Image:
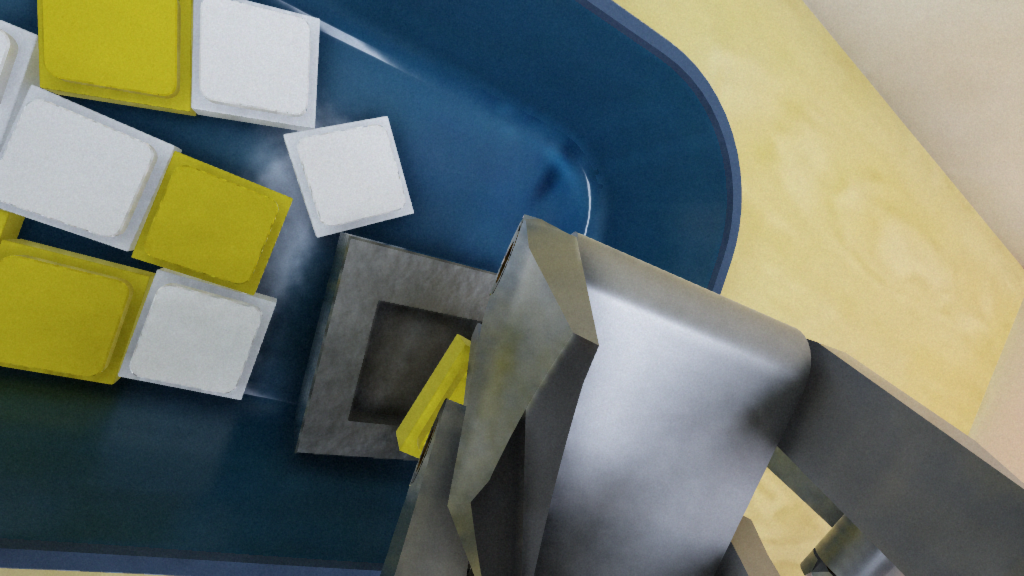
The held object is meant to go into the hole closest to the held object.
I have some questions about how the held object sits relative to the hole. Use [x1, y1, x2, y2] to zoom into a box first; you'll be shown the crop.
[300, 266, 610, 576]
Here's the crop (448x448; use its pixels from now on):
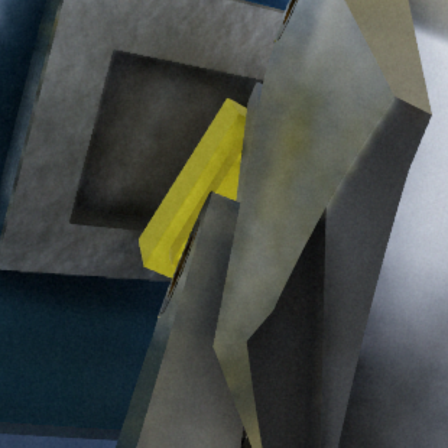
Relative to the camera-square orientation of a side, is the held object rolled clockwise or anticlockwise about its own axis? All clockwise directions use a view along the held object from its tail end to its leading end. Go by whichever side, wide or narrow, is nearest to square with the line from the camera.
Anticlockwise
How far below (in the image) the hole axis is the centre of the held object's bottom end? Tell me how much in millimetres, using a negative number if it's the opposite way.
5.5
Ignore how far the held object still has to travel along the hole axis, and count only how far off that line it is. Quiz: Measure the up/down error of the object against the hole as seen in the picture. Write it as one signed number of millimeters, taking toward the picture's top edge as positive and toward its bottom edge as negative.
-5.5 mm
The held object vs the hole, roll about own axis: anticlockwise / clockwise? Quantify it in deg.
Clockwise, 16°
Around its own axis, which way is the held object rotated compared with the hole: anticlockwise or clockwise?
Clockwise
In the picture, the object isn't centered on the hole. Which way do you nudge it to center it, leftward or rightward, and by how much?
Leftward, 9.3 mm
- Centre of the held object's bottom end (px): x=251, y=201
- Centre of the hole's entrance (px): x=177, y=150
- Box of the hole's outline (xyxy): [68, 49, 276, 240]
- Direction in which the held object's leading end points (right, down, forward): [-0.32, -0.22, 0.92]
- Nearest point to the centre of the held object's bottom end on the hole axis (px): x=203, y=181
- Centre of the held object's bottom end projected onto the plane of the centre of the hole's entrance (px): x=220, y=168
